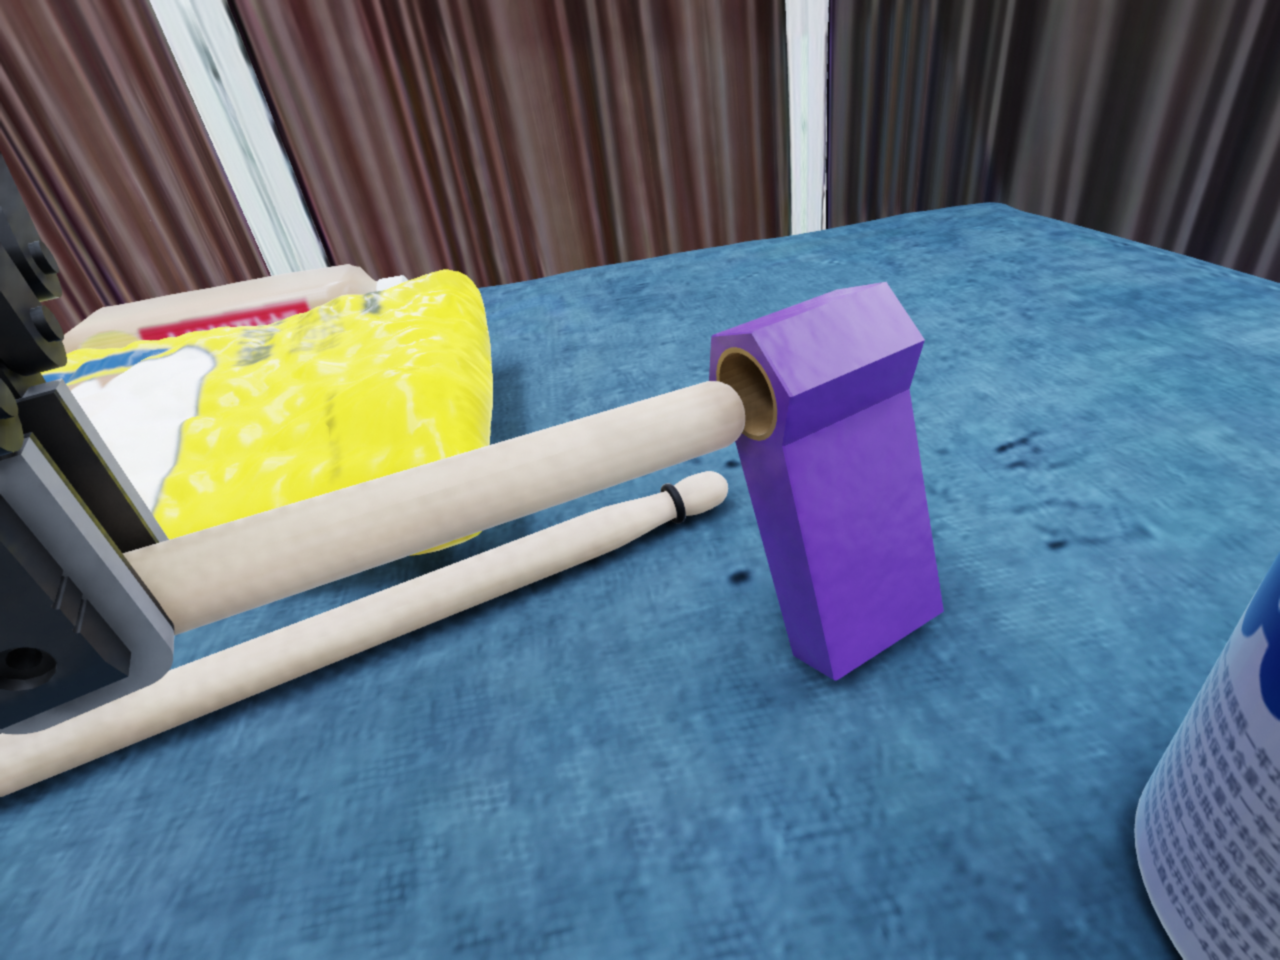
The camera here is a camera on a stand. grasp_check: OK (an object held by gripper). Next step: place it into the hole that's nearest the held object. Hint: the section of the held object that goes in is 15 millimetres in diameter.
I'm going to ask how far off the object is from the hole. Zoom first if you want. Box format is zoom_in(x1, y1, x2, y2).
zoom_in(530, 260, 840, 570)
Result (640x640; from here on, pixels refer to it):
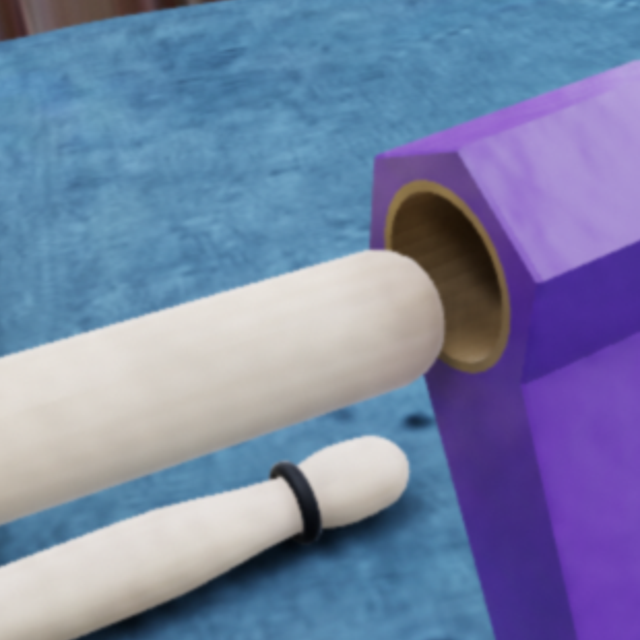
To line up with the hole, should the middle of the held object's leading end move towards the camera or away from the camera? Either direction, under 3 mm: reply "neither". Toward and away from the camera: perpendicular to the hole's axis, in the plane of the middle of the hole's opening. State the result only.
Towards
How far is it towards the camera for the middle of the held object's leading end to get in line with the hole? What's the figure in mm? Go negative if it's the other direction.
3.7
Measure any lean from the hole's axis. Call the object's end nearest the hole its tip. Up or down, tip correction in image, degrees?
Up 4.5°
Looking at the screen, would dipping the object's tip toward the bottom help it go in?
No
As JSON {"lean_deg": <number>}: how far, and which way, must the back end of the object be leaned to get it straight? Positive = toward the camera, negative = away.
{"lean_deg": -2.7}
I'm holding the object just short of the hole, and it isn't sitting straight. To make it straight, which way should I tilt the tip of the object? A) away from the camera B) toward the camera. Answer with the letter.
B
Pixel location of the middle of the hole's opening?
(444, 278)
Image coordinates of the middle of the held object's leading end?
(421, 307)
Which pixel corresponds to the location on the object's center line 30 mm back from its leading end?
(176, 384)
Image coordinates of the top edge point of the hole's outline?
(410, 194)
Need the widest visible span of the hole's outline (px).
180 px
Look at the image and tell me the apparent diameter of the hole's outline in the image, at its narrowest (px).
96 px
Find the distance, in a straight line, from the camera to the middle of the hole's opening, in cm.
14.7 cm
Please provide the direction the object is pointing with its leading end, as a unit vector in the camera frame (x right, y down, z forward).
[0.87, -0.30, 0.40]
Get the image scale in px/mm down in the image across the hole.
9.5
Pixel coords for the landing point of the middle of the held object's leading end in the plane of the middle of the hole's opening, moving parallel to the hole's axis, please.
(434, 302)
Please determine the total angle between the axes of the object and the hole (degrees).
5.3°
